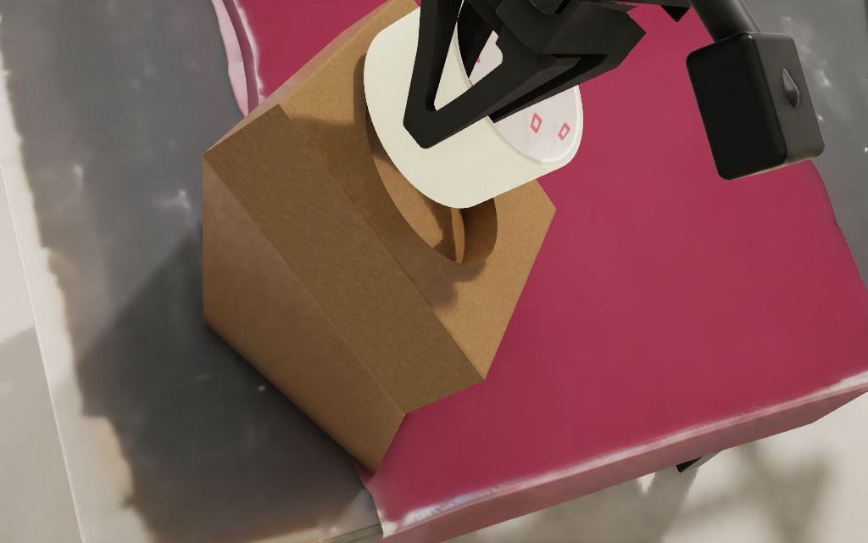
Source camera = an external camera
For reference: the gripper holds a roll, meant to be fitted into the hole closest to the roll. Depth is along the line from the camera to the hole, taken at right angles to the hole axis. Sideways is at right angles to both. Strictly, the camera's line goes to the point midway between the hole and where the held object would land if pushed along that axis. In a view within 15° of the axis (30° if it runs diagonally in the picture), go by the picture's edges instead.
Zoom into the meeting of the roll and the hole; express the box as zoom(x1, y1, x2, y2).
zoom(230, 0, 720, 490)
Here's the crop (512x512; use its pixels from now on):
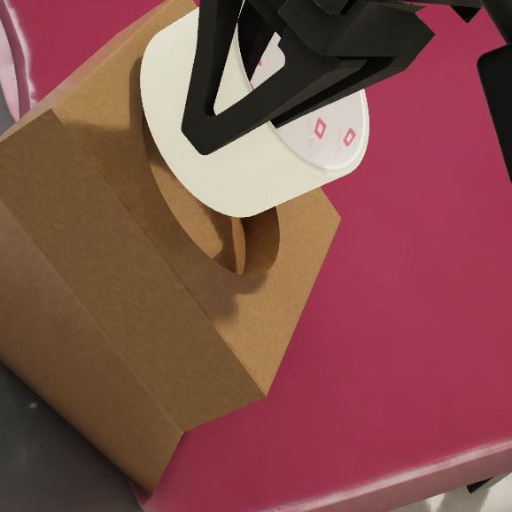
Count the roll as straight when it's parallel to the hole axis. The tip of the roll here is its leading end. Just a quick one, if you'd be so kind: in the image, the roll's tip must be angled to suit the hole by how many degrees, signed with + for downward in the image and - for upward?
+3°
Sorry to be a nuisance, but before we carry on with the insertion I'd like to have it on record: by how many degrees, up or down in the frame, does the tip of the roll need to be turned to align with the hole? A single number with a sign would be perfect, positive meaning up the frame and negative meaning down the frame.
-3°
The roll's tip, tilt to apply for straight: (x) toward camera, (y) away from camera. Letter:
x
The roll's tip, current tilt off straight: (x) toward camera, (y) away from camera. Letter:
y
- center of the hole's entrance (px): x=214, y=177
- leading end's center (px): x=214, y=120
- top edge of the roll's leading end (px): x=166, y=28
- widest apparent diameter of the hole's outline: 216 px
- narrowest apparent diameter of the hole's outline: 100 px
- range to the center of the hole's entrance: 46.4 cm
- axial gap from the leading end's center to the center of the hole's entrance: 9.4 mm
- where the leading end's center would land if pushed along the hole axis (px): x=197, y=131
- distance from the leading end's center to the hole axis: 21.6 mm
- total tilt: 9 degrees
